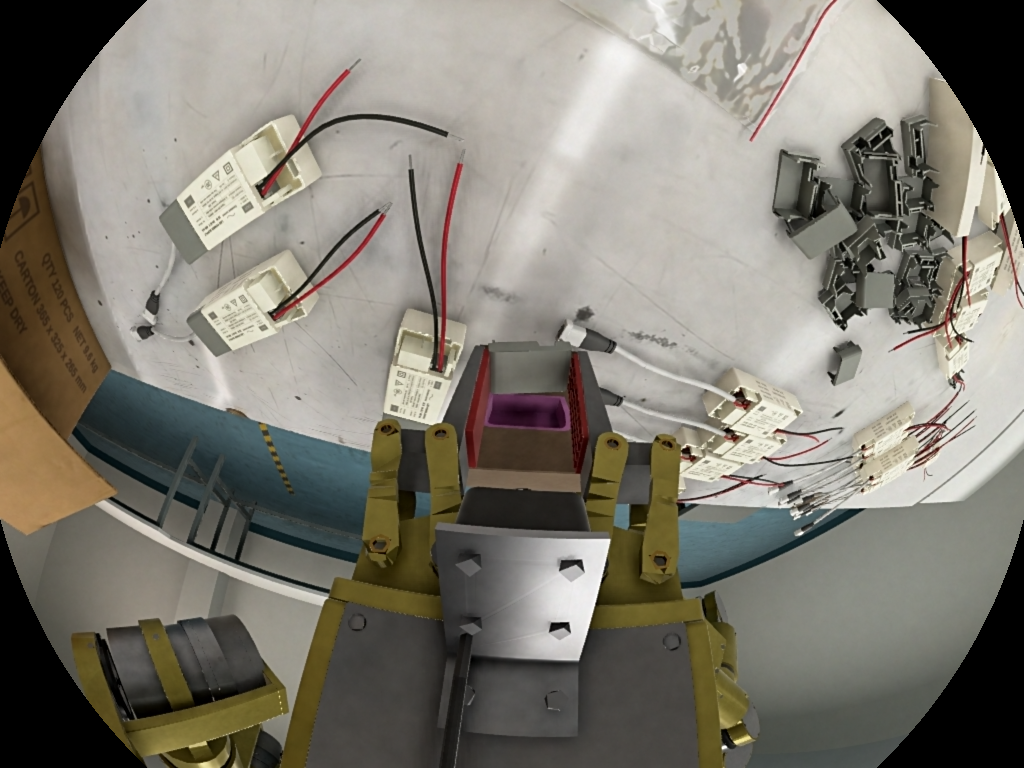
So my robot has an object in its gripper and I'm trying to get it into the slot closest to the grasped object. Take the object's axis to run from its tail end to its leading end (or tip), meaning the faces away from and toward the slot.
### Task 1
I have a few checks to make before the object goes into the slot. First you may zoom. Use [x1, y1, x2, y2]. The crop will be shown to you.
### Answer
[450, 290, 630, 470]
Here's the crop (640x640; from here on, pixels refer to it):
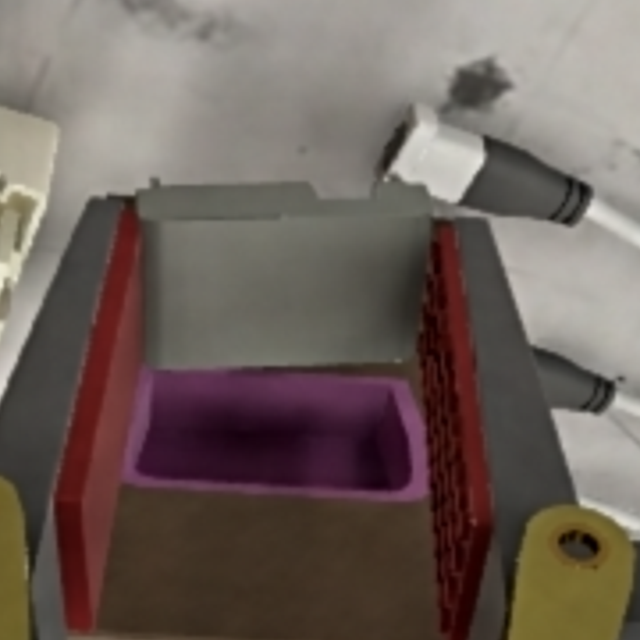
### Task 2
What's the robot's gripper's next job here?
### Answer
Tilt the object's tail end 5.0° to the right and 11.3° toward the viewer, pivoting on its leading end. Twist it 5.2° clockwise, as seen from its tail end. Shift the object 2.1 mm to the right. Then guide it straight in.
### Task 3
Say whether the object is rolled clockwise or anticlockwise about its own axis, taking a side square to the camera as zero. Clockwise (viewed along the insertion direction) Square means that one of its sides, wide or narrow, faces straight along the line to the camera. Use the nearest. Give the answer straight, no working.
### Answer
Anticlockwise
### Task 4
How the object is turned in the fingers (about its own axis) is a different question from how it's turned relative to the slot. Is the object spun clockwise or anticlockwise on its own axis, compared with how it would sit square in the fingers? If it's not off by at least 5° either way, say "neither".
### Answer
Anticlockwise
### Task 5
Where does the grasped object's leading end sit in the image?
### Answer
(275, 331)
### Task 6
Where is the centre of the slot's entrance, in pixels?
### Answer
(272, 430)
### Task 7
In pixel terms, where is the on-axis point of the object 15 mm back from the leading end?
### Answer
(279, 244)
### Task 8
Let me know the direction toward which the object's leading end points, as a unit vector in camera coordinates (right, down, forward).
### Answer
[-0.02, 0.81, 0.59]
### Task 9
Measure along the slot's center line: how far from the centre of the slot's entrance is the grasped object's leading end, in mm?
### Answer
23.1 mm
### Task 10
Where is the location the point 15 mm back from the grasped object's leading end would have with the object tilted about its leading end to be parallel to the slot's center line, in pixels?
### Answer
(286, 258)
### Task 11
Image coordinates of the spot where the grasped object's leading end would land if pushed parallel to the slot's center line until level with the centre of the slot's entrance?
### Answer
(260, 427)
